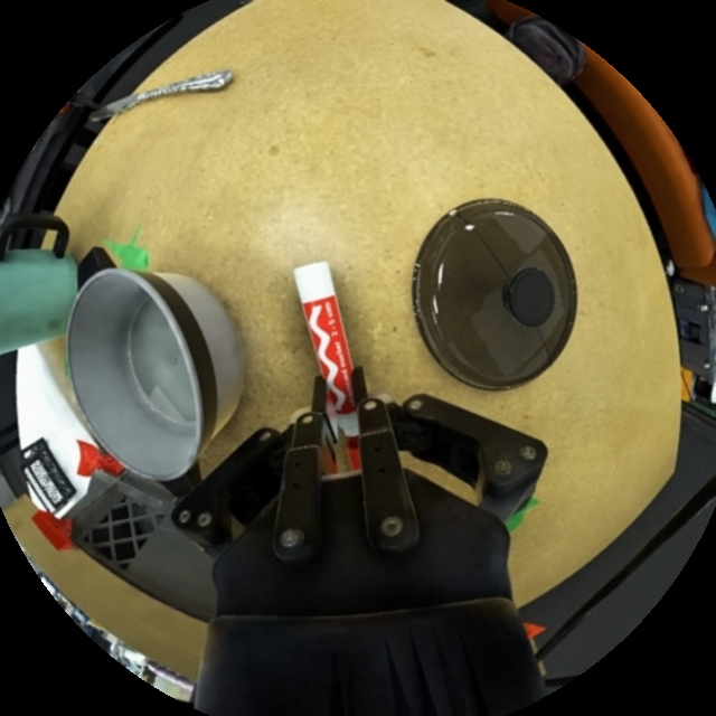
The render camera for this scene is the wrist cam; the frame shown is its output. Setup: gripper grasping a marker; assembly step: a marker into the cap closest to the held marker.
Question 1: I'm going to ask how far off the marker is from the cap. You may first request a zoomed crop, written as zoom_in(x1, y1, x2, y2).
zoom_in(290, 370, 410, 490)
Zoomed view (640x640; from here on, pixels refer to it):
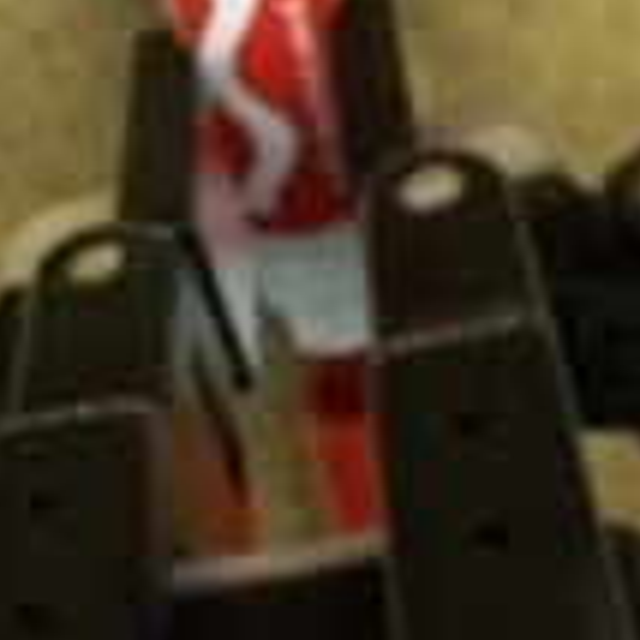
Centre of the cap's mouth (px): (367, 385)
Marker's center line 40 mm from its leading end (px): (279, 89)
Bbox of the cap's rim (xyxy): [312, 355, 423, 417]
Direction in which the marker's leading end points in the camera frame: [0.22, 0.92, 0.31]
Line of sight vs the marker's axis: 54 deg
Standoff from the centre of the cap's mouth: 1 mm
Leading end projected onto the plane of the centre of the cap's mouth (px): (365, 392)
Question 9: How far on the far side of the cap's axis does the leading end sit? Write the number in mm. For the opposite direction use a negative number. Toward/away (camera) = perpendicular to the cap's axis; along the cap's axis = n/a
-2
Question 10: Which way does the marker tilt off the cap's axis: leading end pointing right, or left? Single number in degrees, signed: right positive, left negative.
1
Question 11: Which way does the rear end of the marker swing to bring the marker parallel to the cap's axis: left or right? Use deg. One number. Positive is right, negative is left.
1
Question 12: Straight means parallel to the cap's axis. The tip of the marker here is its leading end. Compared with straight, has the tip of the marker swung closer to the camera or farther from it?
farther
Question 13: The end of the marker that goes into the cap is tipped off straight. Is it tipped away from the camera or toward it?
away
